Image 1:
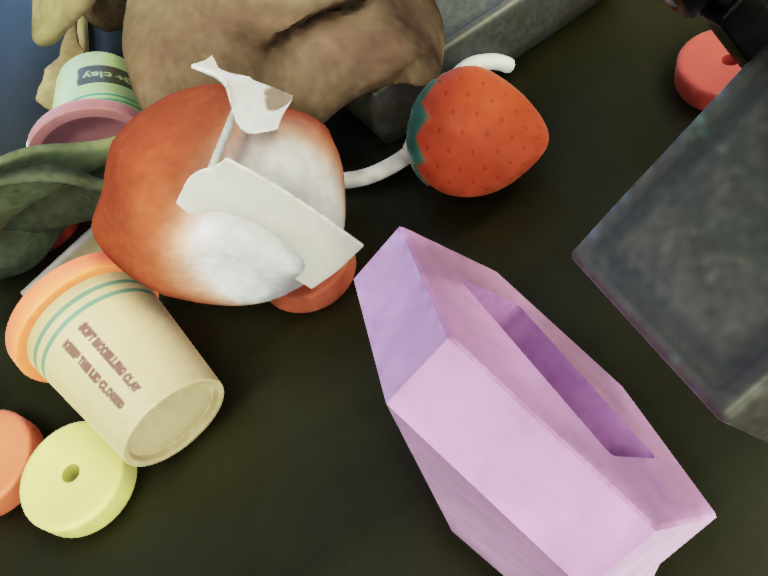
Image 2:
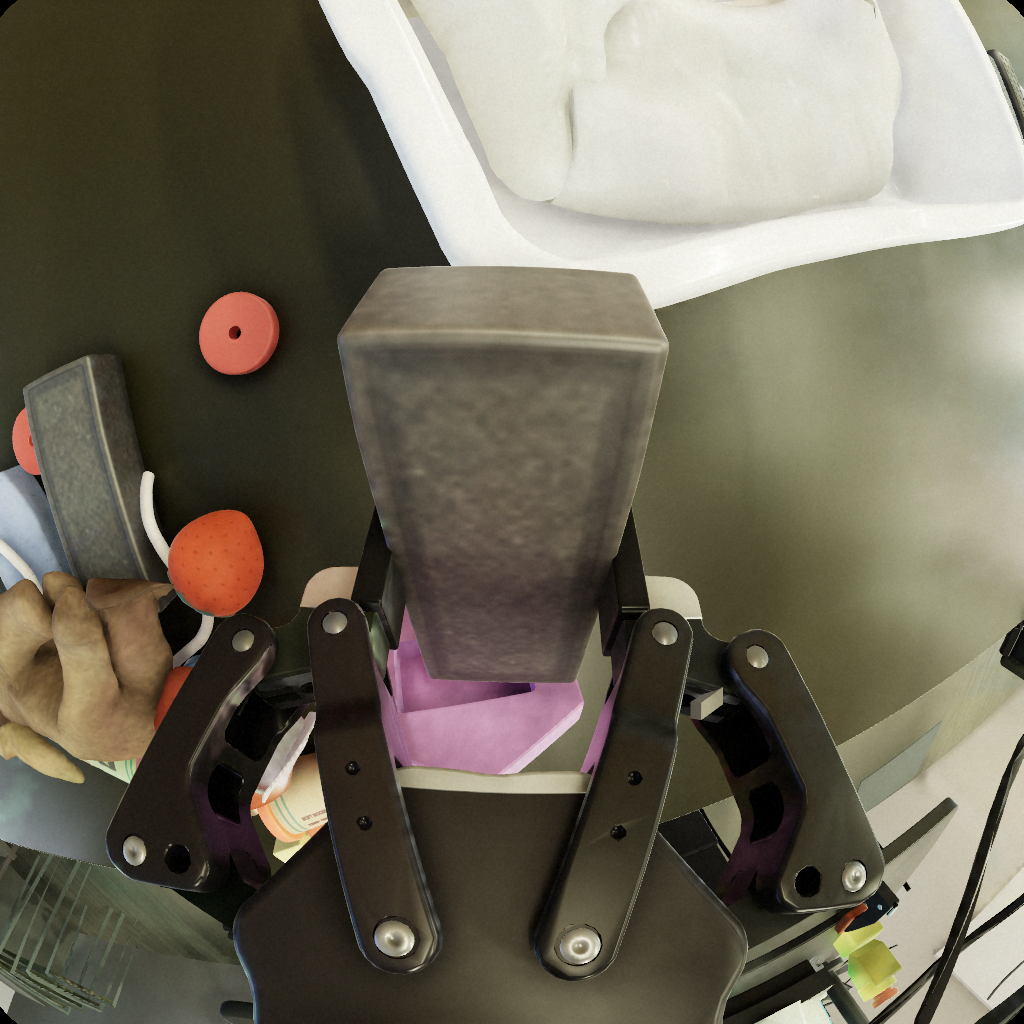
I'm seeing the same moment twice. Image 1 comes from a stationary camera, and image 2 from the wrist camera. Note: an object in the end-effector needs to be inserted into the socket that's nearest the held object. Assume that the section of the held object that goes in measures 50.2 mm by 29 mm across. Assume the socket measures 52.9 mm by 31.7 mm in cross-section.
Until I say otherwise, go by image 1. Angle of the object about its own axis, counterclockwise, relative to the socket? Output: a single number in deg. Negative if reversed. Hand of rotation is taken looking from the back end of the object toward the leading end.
-13
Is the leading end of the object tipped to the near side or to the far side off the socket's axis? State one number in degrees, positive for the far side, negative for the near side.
+3
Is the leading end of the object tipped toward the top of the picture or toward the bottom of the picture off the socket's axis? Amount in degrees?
1 deg down
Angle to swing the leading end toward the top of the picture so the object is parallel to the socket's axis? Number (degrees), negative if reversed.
+1
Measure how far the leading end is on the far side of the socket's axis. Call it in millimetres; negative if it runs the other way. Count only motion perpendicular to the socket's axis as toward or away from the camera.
-10.3
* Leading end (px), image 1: x=667, y=349
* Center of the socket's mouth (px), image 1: x=556, y=367
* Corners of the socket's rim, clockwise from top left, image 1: x=458, y=278, x=516, y=302, x=656, y=458, x=611, y=455
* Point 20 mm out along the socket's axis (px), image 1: x=619, y=306
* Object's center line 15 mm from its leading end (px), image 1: x=722, y=296
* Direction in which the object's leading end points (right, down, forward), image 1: [-0.60, 0.73, 0.33]
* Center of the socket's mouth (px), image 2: x=461, y=667
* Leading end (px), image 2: x=503, y=646
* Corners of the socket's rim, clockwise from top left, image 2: x=392, y=643, x=518, y=623, x=536, y=690, x=398, y=713
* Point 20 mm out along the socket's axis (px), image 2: x=456, y=641
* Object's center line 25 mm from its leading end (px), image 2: x=503, y=610
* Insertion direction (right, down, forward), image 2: [0.00, 0.71, 0.70]
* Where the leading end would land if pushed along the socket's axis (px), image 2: x=504, y=673
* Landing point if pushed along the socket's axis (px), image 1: x=593, y=418
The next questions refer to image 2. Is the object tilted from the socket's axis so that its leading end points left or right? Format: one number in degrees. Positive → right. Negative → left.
0
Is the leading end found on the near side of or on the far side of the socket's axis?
Near side
